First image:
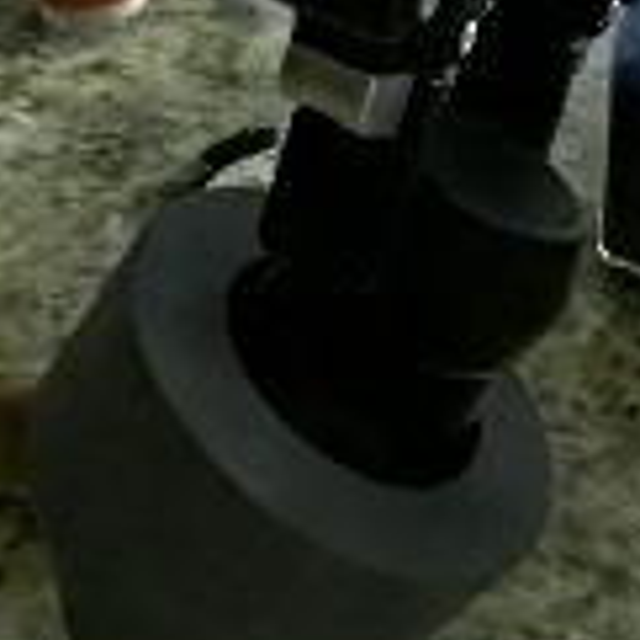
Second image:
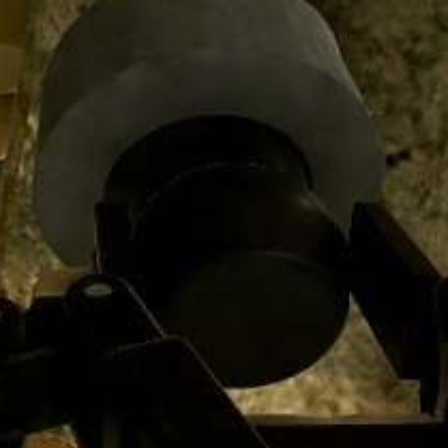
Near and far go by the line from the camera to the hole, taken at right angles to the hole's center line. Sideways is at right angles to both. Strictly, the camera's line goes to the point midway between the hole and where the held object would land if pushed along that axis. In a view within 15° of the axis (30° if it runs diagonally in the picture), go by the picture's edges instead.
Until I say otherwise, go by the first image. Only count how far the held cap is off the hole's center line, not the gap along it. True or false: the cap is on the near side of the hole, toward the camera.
False

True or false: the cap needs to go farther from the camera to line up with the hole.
False

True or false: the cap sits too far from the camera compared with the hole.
True

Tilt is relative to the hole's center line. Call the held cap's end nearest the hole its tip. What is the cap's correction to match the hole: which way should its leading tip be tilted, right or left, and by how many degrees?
Left, 6.4 degrees
